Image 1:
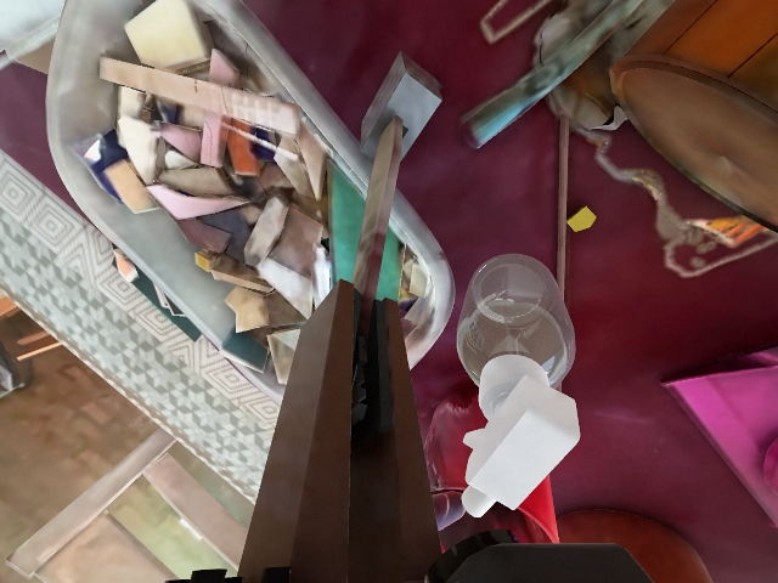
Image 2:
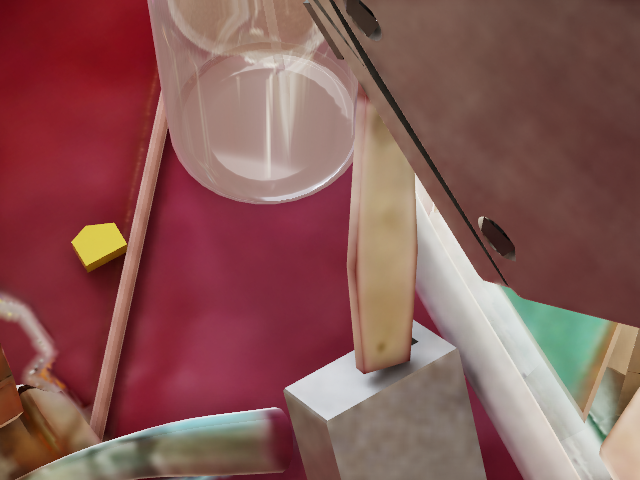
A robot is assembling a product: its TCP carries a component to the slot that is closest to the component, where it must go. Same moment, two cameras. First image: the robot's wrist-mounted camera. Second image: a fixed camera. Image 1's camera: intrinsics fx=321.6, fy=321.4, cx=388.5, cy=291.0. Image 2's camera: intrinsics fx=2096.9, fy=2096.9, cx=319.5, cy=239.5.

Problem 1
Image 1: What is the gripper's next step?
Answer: Tilt the component's tail end 9 degrees right and 11 degrees closer to the camera, pivoting on its leading end. Roll it 3 degrees counterclockwise, as seen from its tail end. Move the component 1.2 mm right and 6.6 mm farther from the camera. Then push it straight in.
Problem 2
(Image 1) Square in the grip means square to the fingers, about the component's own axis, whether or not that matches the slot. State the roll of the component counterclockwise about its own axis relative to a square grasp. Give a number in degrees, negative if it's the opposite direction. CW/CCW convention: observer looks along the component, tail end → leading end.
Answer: -1
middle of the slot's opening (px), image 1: (395, 141)
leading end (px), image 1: (391, 127)
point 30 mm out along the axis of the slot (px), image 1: (398, 172)
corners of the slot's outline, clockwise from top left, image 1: (400, 123), (408, 129), (390, 158), (382, 153)
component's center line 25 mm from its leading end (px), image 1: (384, 163)
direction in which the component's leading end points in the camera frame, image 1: [0.11, -0.84, 0.53]
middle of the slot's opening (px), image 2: (387, 352)
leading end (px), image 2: (383, 365)
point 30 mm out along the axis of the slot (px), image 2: (361, 246)
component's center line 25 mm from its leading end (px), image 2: (384, 267)
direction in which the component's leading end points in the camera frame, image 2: [0.00, 0.92, 0.40]
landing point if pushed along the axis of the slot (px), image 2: (384, 369)
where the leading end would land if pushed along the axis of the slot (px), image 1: (391, 126)
